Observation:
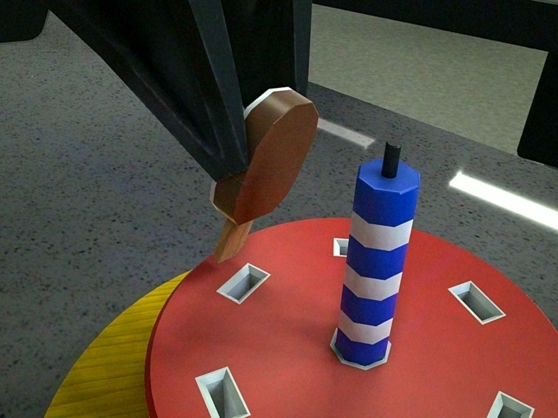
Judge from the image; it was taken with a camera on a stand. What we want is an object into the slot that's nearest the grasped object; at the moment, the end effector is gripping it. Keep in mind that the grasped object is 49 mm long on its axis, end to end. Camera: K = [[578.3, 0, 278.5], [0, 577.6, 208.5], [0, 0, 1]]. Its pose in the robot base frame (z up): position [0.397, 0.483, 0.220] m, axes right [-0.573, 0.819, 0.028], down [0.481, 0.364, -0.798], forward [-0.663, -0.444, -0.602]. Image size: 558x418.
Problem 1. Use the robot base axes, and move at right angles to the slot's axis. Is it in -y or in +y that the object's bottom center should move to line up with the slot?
+y
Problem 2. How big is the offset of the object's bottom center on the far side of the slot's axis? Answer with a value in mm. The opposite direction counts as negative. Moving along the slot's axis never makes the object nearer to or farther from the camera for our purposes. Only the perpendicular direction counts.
3.2
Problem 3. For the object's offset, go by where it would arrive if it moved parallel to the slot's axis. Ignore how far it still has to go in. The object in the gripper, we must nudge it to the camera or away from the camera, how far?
To the camera, 3.2 mm.
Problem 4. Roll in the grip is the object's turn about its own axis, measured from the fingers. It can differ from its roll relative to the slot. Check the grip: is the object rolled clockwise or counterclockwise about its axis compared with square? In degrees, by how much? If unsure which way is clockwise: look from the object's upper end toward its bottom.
clockwise, 2 degrees
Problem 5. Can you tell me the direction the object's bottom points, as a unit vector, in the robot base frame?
[0.28, -0.21, -0.94]
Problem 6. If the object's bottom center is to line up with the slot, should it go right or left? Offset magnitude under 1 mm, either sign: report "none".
right
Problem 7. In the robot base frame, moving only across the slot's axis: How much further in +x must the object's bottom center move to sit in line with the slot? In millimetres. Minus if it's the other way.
-0.7
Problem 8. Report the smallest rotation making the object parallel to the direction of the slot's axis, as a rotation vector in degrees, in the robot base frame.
[12, 16, 0]
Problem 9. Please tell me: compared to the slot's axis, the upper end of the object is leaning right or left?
right
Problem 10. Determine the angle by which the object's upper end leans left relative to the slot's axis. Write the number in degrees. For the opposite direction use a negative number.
-20
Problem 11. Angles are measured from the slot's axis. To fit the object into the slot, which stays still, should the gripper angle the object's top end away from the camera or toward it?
Angle the top end 5 degrees toward the camera.
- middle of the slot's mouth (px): (243, 282)
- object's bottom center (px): (224, 258)
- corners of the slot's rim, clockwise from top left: (221, 290), (248, 266), (265, 275), (238, 300)
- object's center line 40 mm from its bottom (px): (277, 129)
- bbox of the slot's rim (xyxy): [221, 266, 265, 300]
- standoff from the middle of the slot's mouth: 6.2 mm
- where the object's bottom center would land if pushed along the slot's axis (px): (225, 275)
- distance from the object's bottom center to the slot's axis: 6.0 mm
